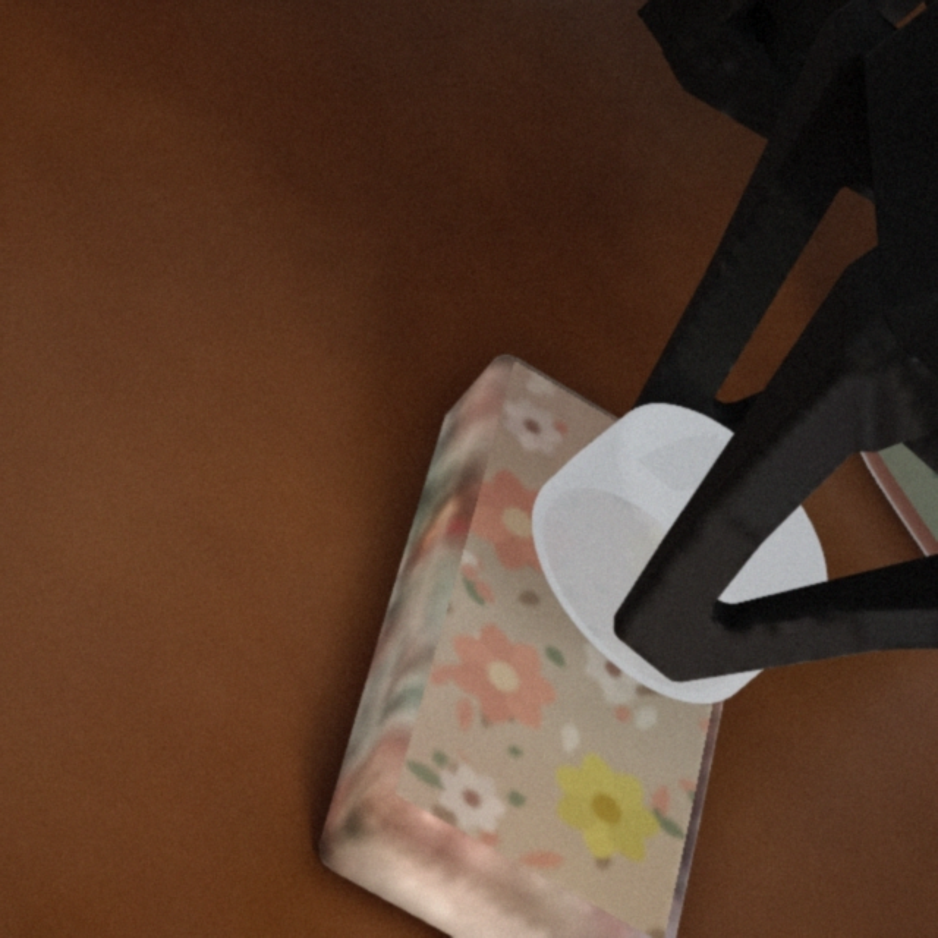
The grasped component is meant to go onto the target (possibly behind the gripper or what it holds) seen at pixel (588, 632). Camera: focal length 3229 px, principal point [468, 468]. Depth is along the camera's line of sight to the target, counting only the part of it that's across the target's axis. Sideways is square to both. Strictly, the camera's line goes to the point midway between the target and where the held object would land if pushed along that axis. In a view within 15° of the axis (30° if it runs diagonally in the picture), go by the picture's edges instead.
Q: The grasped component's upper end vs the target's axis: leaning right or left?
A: Right
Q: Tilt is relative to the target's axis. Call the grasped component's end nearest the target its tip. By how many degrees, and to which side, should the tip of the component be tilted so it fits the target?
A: 3° to the right
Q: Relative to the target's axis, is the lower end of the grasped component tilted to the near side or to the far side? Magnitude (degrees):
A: 8° to the near side
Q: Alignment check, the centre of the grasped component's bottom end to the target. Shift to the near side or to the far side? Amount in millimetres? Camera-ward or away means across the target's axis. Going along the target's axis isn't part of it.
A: 6.5 mm to the far side
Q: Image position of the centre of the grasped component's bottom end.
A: [640, 588]
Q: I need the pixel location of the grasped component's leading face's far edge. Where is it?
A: [688, 537]
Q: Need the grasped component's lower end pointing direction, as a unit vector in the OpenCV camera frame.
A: [-0.61, 0.59, 0.53]
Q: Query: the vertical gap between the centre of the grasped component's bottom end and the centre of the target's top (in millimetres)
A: 19.3
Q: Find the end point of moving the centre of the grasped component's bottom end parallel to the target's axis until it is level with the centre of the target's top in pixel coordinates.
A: [574, 655]
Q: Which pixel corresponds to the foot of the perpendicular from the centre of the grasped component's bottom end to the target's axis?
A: [654, 565]
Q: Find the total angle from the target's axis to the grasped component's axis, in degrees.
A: 9
